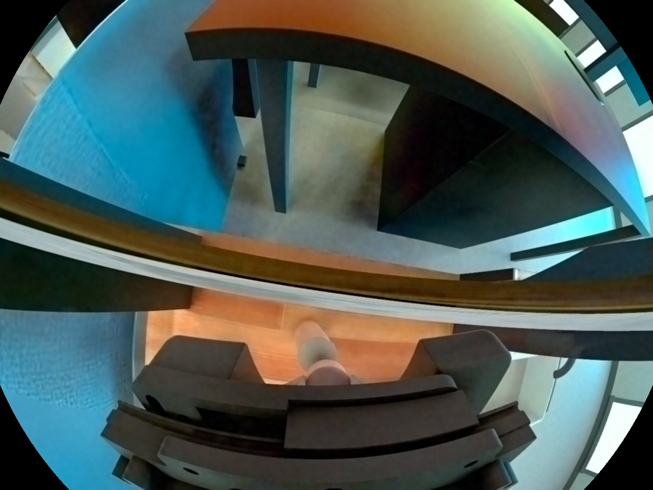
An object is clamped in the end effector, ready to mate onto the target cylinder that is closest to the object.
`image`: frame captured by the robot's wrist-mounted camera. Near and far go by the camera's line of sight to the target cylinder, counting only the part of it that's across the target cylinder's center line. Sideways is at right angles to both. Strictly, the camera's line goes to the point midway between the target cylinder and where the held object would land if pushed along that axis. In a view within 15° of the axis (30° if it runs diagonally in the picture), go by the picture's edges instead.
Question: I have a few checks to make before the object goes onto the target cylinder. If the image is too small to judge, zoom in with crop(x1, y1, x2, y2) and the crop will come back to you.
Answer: crop(240, 300, 370, 430)
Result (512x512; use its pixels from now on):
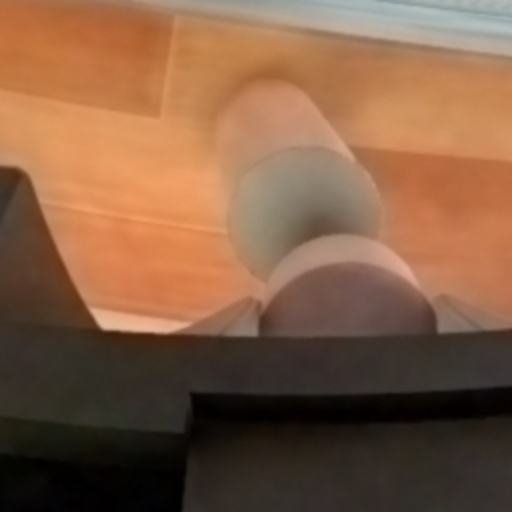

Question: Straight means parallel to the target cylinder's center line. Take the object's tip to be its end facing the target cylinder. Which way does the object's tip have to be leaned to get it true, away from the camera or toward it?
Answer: Toward

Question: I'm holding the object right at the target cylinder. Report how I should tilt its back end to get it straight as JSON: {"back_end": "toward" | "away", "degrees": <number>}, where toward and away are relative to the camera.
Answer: {"back_end": "away", "degrees": 11}

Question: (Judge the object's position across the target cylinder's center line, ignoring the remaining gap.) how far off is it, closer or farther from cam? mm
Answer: farther, 16 mm

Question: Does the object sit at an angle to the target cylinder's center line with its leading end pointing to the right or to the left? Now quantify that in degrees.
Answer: 3 degrees right

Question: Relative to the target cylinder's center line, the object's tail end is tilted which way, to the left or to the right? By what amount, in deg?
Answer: 3 degrees left

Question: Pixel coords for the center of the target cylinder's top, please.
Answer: (305, 221)

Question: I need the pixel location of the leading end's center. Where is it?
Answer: (341, 309)

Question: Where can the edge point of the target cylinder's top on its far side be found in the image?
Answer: (333, 287)

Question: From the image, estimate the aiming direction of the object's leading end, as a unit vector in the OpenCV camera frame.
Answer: [-0.04, 0.31, 0.95]

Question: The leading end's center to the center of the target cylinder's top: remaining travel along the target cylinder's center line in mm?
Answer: 9 mm

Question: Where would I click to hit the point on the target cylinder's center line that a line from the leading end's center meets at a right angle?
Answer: (311, 235)

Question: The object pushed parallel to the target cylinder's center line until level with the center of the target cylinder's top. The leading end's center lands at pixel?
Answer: (334, 292)
